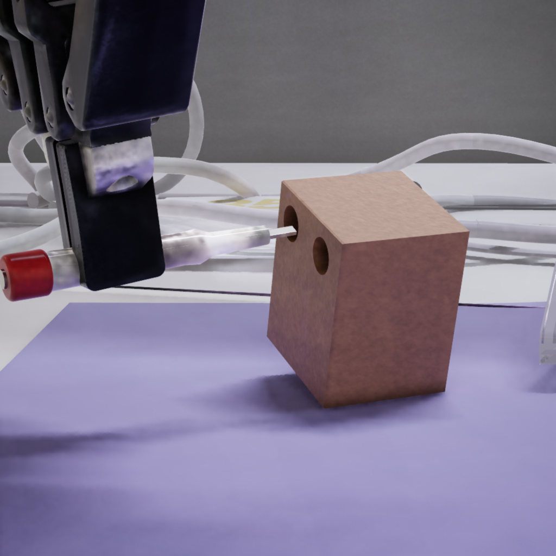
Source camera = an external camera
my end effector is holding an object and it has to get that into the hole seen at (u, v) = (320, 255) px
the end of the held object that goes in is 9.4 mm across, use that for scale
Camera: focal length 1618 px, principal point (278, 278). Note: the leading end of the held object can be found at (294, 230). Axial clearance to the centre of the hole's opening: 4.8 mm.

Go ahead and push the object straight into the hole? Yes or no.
No. Swing the object's rear end 4° up in the image and 2° away from the camera, pivoting on its leading end. Move the object 7.5 mm down in the image and 5.0 mm towards the camera. Then push it straight in.
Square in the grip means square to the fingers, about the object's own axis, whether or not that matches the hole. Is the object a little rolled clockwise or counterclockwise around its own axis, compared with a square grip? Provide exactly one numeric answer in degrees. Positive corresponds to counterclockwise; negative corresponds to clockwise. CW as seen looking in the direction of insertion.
-25
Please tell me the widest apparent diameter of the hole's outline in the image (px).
39 px
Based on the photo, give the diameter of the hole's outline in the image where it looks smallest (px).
16 px
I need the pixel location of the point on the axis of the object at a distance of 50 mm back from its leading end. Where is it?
(119, 259)
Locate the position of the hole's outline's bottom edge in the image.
(322, 275)
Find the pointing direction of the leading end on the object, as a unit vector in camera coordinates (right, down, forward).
[0.90, -0.16, 0.41]
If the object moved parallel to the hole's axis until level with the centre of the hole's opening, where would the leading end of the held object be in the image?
(310, 228)
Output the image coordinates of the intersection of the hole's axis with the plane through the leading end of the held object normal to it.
(304, 257)
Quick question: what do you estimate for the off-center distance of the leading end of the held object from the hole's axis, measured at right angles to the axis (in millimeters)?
9.0 mm
